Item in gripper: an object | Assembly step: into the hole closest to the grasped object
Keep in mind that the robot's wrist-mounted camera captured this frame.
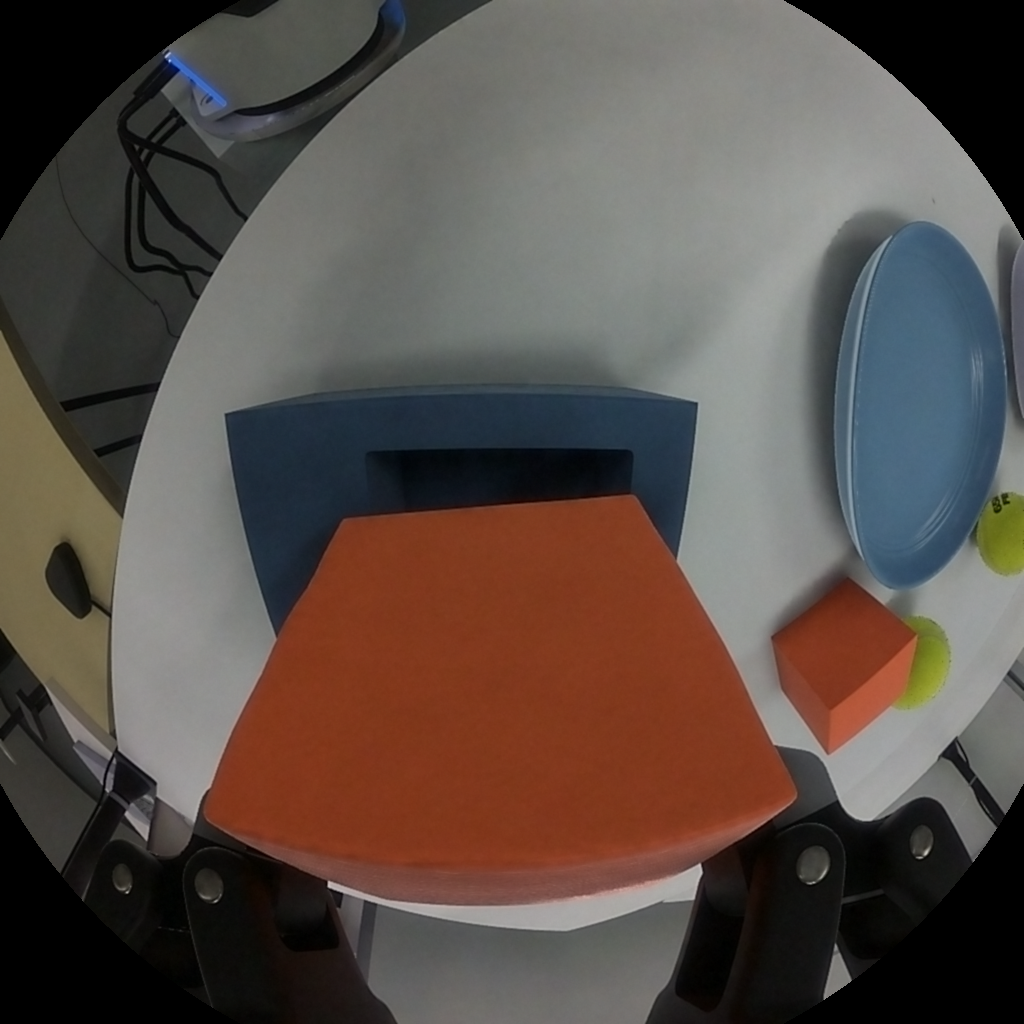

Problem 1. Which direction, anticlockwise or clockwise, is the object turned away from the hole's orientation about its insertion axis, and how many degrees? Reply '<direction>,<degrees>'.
anticlockwise,5
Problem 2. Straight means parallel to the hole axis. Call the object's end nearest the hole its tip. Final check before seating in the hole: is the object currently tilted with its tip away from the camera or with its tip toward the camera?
It is tilted with its tip 10° toward the camera.
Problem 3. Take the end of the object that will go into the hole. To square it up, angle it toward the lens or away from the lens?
Away from the lens
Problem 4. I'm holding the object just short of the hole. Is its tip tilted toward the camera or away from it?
Toward the camera.
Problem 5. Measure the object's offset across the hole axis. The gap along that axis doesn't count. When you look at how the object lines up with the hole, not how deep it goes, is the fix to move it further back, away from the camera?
No
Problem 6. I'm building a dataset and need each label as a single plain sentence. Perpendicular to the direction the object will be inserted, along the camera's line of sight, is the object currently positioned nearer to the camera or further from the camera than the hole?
It is positioned further from the camera.
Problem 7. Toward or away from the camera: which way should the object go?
Toward the camera
